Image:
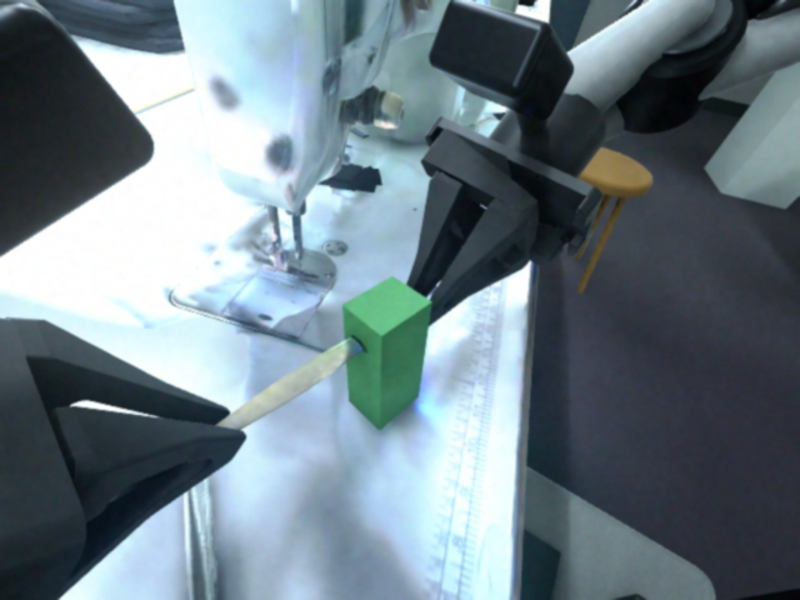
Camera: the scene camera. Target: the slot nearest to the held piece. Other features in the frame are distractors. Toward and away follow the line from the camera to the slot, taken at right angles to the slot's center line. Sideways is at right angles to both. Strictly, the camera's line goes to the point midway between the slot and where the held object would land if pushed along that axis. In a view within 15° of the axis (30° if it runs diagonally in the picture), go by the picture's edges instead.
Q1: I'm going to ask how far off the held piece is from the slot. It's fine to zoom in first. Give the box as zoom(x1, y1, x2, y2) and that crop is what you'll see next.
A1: zoom(270, 290, 400, 420)
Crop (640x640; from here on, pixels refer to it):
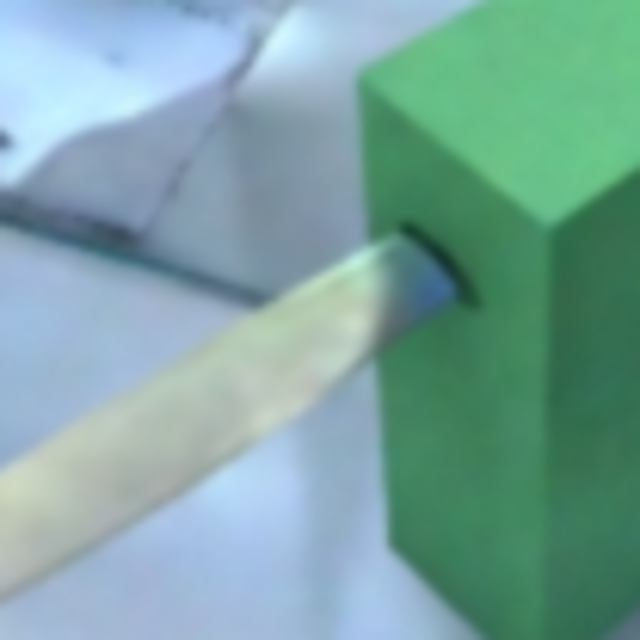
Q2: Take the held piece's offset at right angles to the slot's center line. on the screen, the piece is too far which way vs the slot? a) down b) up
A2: b
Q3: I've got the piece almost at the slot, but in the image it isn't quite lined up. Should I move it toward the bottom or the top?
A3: bottom
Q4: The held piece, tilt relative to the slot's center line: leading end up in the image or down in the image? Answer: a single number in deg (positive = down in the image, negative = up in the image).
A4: 0
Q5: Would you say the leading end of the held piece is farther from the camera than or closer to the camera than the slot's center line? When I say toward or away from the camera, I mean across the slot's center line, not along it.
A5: closer
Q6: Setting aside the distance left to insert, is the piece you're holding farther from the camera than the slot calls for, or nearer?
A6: Nearer
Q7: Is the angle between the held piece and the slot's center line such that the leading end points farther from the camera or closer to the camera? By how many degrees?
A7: 0°
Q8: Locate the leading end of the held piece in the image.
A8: (426, 264)
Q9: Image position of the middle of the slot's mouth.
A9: (440, 266)
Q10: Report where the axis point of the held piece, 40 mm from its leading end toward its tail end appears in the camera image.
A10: (91, 482)
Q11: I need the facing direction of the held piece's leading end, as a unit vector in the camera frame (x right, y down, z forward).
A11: [0.71, -0.44, 0.55]
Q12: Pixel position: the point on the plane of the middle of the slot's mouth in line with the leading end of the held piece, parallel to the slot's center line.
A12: (445, 251)
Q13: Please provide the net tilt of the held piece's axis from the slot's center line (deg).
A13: 0°
